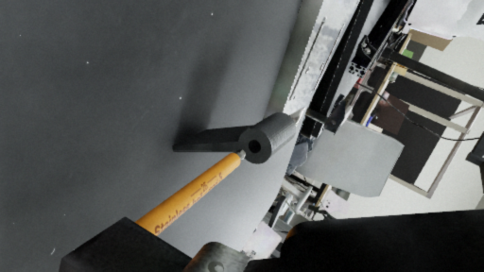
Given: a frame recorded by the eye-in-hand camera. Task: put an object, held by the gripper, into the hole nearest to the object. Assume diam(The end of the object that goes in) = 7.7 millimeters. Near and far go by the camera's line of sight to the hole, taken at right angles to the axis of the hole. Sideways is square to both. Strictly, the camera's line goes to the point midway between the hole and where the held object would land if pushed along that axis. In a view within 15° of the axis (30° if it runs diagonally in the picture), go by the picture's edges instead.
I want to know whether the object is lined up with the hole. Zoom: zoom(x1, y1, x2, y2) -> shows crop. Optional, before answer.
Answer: zoom(210, 90, 310, 190)
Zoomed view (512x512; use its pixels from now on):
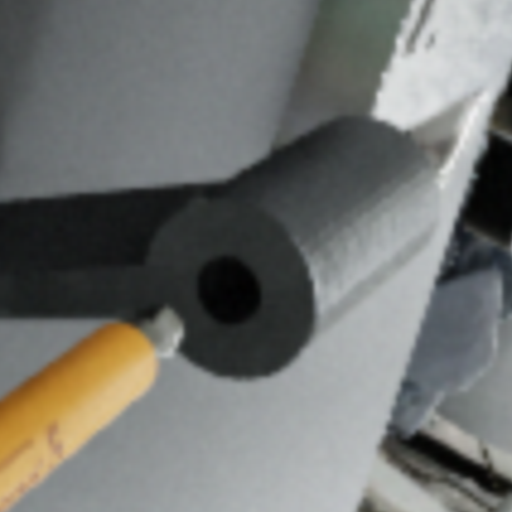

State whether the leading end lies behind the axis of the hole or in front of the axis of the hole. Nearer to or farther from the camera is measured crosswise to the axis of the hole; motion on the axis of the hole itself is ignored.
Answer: In front

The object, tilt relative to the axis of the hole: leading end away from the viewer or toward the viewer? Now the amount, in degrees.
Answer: Away, 7.0°

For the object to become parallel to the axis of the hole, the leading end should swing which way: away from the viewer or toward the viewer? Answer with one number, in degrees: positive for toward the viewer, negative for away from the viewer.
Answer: 7.0

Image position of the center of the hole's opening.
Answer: (228, 290)

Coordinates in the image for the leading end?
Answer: (163, 325)

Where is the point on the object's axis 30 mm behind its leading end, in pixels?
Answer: (43, 420)

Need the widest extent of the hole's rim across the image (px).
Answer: 72 px

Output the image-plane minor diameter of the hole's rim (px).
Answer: 61 px

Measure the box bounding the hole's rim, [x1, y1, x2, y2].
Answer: [196, 256, 260, 324]

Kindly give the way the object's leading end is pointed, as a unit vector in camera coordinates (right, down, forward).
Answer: [0.36, -0.24, 0.90]

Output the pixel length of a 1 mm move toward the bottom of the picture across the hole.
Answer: 8.2

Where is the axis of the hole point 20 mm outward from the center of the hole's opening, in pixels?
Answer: (151, 345)

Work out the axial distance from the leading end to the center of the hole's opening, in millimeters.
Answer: 28.3 mm

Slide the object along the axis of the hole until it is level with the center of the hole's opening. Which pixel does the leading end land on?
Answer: (272, 249)

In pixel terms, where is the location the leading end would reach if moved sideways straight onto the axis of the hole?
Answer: (116, 370)
